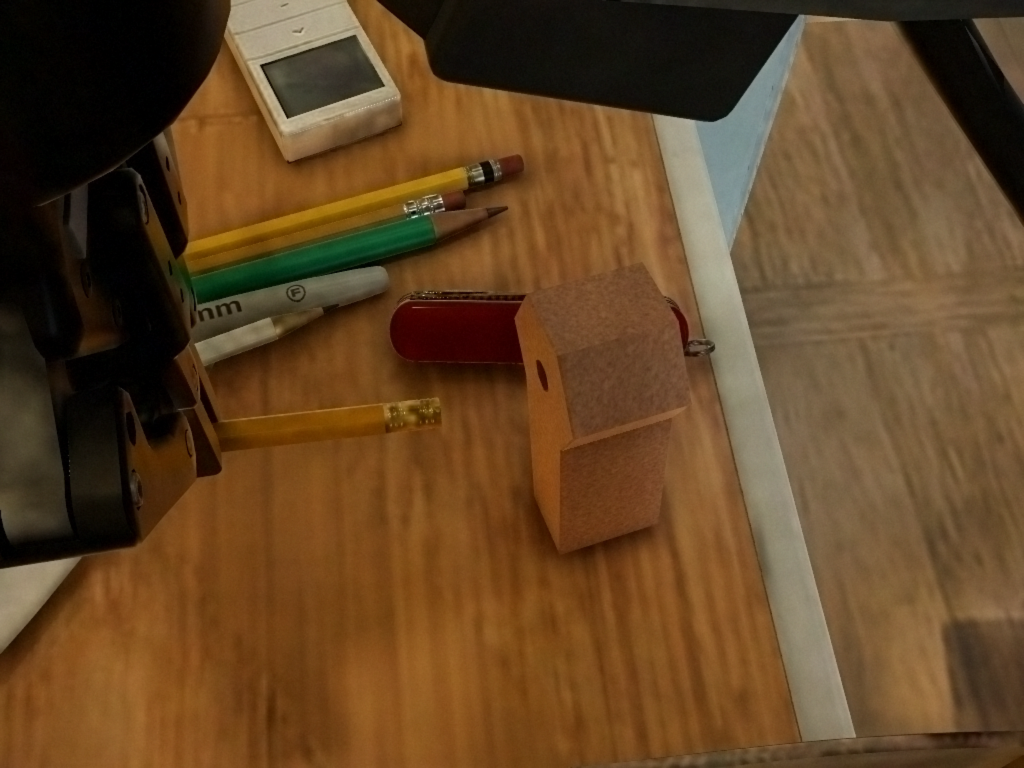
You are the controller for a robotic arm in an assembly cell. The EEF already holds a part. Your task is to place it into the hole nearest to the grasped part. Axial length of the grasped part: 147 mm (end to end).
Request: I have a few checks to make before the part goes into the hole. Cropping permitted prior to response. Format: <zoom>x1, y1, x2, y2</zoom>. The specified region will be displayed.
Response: <zoom>270, 230, 630, 590</zoom>
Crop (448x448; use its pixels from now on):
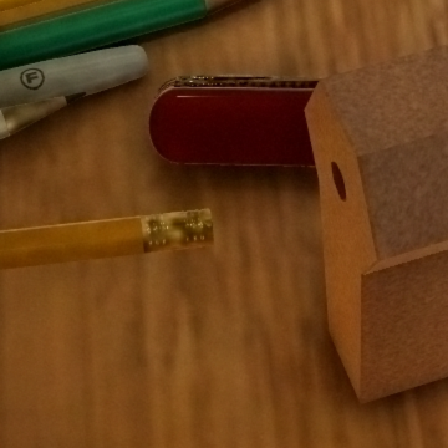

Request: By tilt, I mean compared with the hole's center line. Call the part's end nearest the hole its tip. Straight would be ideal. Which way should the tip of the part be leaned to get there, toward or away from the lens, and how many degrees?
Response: Away from the lens, 2.9°

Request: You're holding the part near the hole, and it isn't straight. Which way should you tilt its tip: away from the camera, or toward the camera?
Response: away

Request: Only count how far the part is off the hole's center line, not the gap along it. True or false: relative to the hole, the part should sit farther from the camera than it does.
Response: False

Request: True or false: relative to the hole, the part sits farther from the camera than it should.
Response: True

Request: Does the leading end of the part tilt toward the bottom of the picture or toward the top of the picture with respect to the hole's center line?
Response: down
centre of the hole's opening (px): (338, 181)
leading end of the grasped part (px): (211, 227)
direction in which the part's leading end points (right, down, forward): [0.99, -0.11, 0.13]
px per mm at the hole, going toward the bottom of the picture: 5.2
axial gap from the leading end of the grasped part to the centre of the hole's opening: 26 mm
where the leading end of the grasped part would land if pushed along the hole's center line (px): (336, 190)
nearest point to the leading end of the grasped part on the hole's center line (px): (211, 218)
